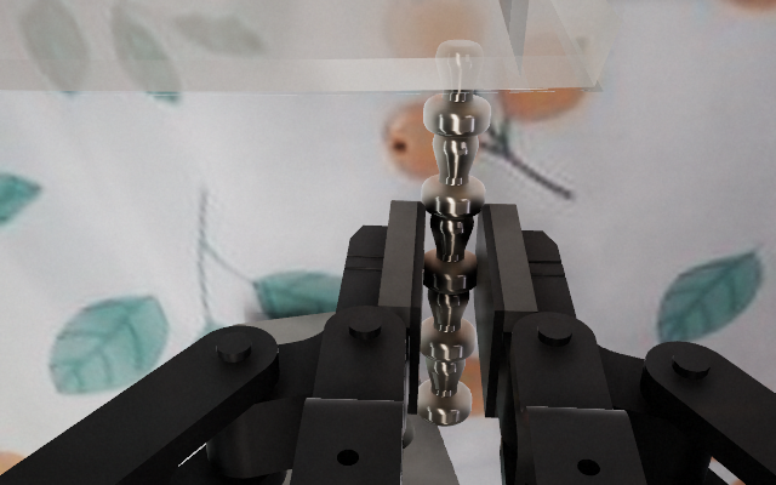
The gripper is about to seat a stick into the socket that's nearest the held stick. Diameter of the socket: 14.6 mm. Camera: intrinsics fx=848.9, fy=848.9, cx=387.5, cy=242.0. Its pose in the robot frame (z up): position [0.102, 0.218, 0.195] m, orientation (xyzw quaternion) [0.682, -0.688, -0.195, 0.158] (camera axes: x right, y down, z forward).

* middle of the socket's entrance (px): (381, 431)
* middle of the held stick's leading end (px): (442, 412)
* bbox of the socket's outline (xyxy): [348, 410, 414, 454]
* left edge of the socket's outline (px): (348, 431)
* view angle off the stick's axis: 53°
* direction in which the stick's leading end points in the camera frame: [-0.01, 0.90, 0.44]
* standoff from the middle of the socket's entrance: 7.1 mm
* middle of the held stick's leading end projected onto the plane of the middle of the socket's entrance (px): (442, 437)
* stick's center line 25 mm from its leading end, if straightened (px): (444, 314)
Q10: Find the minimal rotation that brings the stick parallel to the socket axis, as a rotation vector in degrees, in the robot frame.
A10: [0, -3, 2]
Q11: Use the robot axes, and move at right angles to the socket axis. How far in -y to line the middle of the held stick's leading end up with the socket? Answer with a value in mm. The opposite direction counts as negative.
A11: -13.3
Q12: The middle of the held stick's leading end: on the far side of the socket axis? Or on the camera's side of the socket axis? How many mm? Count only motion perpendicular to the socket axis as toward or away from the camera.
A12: 2.1 mm to the camera's side
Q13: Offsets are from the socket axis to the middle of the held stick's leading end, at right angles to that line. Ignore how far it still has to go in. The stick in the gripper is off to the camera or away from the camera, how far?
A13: To the camera, 2.1 mm.
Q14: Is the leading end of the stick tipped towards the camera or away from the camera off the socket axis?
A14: towards
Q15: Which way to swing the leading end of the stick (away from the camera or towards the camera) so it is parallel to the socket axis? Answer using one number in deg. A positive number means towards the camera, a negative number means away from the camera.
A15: -3
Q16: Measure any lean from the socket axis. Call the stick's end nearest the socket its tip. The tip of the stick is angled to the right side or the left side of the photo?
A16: It is angled to the left side.
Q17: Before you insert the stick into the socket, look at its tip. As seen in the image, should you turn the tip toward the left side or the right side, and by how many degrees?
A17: The right side, 2 degrees
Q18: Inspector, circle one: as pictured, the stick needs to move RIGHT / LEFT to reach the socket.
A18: Left
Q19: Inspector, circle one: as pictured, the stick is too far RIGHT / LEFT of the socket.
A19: Right
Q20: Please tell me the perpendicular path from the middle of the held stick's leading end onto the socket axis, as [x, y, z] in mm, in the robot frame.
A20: [0.0, 13.3, -1.6]
